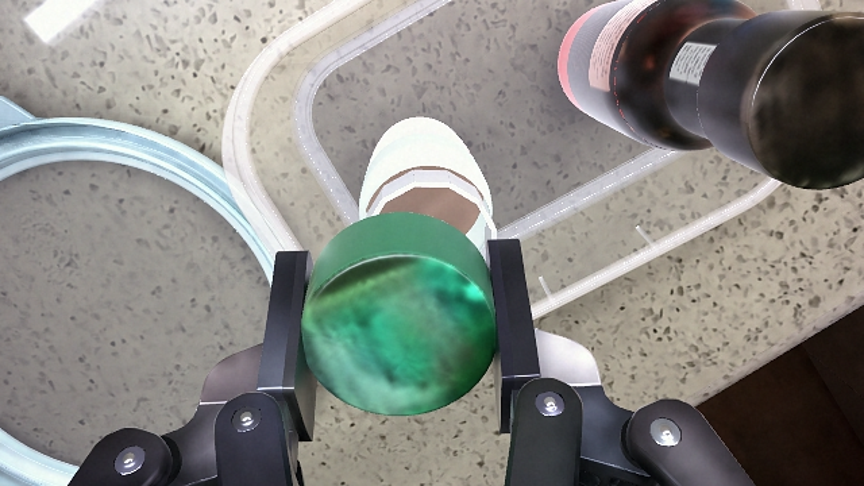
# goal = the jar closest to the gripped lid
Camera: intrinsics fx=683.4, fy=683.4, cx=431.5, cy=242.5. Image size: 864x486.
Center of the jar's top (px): (430, 246)
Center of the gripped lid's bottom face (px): (400, 294)
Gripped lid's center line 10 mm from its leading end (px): (400, 320)
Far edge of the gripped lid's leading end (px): (404, 367)
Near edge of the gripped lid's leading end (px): (396, 211)
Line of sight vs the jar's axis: 19°
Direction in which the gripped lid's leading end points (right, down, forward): [-0.02, -0.48, 0.88]
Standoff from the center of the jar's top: 0.0289 m
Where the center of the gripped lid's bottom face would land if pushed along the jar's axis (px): (401, 252)
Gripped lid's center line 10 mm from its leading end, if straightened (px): (400, 312)
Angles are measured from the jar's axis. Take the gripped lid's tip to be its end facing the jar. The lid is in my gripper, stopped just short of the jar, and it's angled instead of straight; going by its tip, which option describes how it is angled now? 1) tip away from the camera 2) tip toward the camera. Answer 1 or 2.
2
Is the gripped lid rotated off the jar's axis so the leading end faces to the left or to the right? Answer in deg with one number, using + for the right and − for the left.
1
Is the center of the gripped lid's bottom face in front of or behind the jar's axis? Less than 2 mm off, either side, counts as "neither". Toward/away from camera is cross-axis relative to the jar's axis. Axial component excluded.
neither
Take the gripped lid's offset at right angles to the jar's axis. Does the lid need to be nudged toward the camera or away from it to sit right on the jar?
Toward it
